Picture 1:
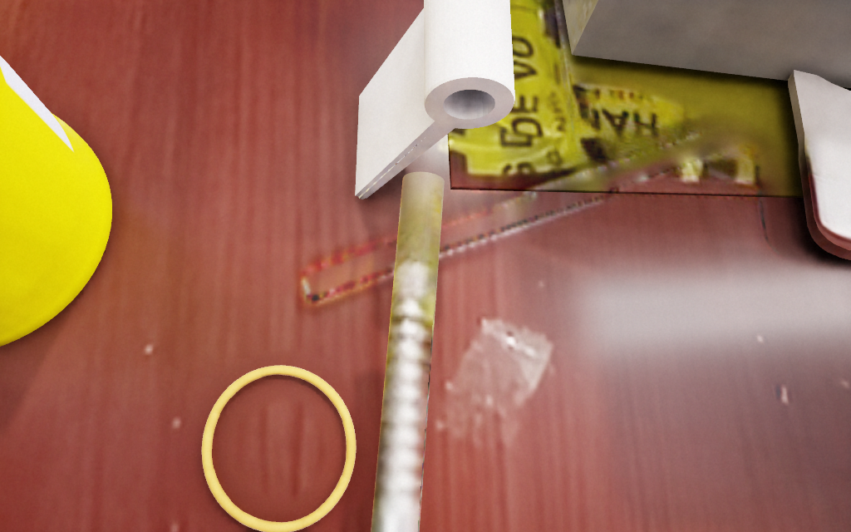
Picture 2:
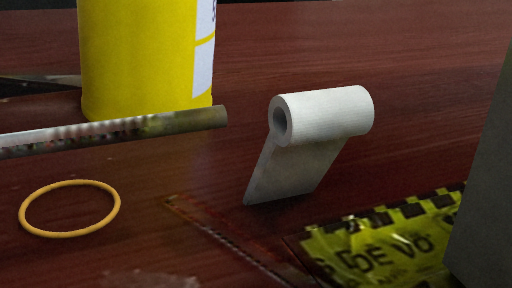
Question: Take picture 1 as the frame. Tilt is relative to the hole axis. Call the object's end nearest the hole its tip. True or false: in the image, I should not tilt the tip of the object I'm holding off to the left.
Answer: False

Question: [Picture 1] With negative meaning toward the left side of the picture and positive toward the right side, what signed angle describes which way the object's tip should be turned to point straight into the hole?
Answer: -4°

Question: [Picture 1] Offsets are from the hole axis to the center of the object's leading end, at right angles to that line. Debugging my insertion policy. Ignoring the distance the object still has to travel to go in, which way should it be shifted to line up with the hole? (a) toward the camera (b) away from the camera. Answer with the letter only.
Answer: b

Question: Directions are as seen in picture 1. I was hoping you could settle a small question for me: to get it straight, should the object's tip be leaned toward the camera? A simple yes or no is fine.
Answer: No

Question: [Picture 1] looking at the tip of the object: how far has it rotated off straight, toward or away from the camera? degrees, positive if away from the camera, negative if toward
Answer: -2°

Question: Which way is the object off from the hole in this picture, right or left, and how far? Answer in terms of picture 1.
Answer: Left, 8.4 mm

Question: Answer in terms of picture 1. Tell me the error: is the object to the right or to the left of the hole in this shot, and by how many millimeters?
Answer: To the left, 8.4 millimeters

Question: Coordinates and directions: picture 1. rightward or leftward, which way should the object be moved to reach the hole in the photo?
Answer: rightward
